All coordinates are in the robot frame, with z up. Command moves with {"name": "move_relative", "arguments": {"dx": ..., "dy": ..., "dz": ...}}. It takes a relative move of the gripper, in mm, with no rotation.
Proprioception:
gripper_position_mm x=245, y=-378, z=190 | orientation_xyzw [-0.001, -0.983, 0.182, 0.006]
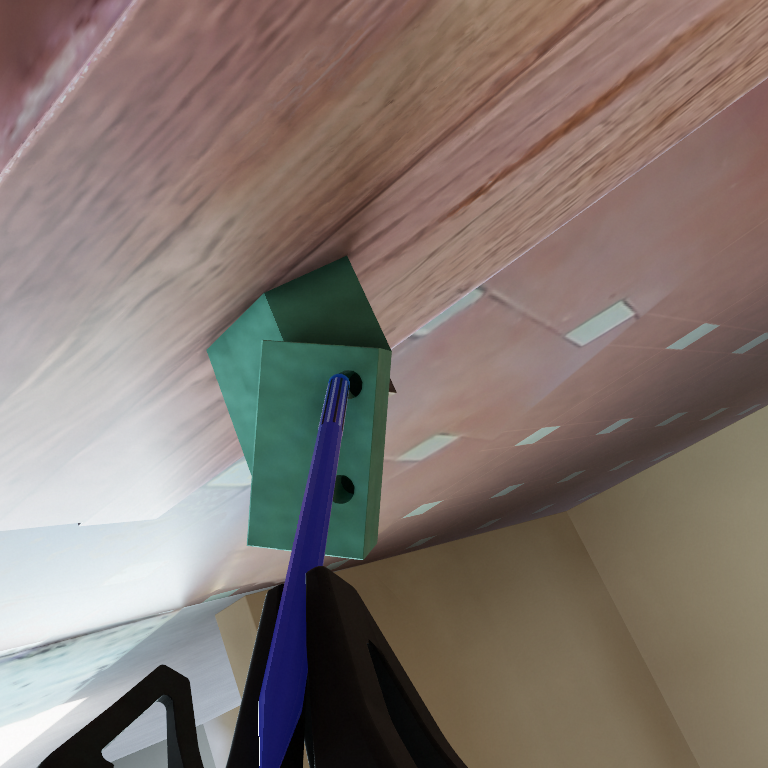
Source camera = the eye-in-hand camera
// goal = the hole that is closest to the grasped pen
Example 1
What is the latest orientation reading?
[-0.001, -0.983, 0.182, 0.006]
